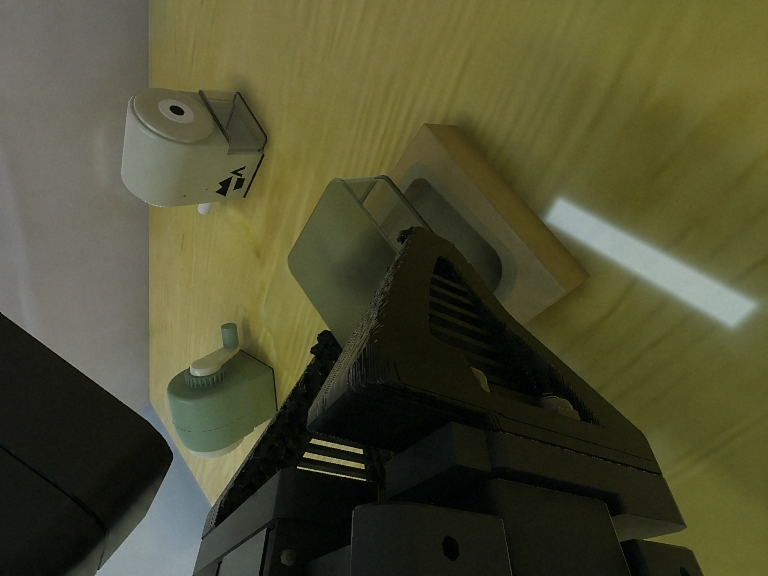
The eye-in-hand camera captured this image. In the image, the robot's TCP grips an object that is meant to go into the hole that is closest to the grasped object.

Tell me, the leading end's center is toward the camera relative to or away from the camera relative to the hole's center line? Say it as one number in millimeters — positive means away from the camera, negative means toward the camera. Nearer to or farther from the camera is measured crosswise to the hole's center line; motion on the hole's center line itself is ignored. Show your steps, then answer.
Leading end at [395, 270], hole at [429, 259]
Gap along the axis ≈ 32.2 mm
Pushed straight in, it lands at [441, 254]
Its miss has a component of 13.9 px toward the camera
Scale that way ≈ 1.81 px/mm
Offset = 13.9 / 1.81 = 7.7 mm
Final answer: -7.7
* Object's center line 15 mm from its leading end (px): [369, 280]
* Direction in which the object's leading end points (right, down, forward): [0.64, -0.26, 0.72]
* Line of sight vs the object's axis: 41 deg
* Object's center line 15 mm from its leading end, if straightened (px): [368, 280]
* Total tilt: 1 deg
